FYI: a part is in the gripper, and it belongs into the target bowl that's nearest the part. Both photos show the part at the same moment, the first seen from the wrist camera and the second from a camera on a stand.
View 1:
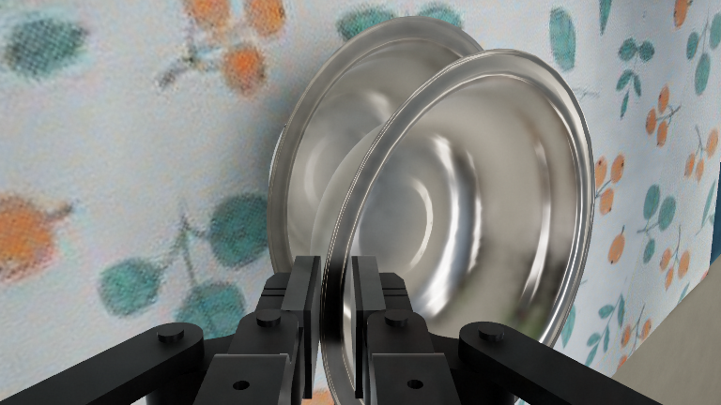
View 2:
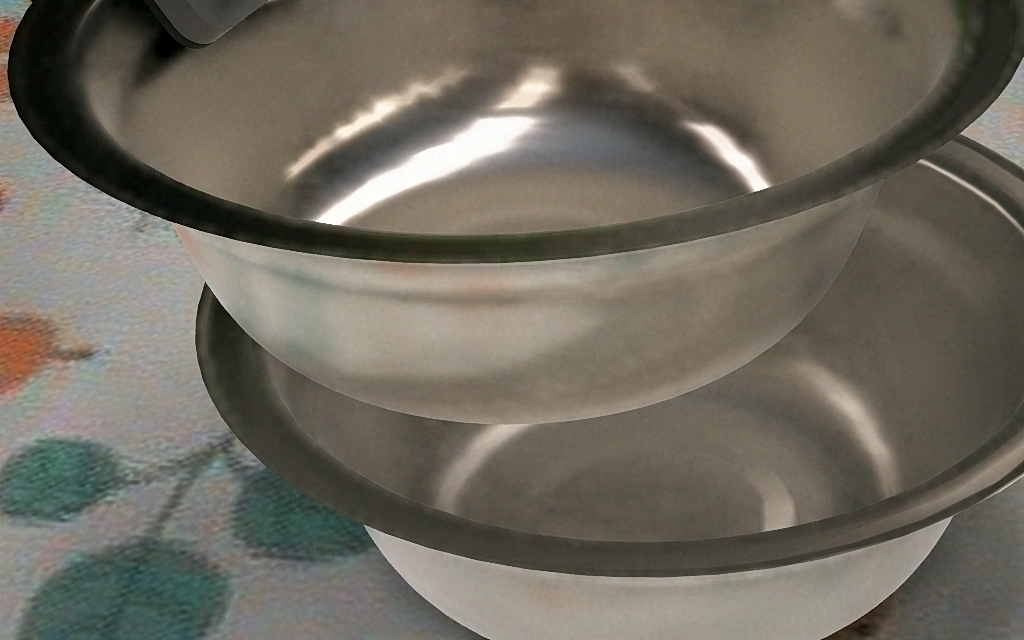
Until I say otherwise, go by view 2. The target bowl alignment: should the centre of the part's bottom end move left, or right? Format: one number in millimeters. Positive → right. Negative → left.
17.6
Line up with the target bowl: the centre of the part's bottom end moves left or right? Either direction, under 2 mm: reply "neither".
right
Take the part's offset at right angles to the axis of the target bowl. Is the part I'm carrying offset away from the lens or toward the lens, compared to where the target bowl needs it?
It's offset toward the lens.
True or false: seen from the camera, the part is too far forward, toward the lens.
True
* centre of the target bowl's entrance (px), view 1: (413, 193)
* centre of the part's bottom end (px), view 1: (391, 229)
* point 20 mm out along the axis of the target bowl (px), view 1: (452, 204)
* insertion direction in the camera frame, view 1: [-0.64, -0.21, 0.74]
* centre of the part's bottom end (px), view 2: (529, 284)
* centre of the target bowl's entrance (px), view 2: (650, 282)
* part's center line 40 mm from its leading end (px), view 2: (515, 32)
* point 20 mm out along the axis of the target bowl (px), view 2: (648, 163)
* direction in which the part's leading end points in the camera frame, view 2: [0.05, 0.84, 0.55]
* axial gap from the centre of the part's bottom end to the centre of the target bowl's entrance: 3.0 mm
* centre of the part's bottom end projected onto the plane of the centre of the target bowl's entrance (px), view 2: (530, 301)
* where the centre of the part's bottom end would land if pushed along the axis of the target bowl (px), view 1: (386, 227)
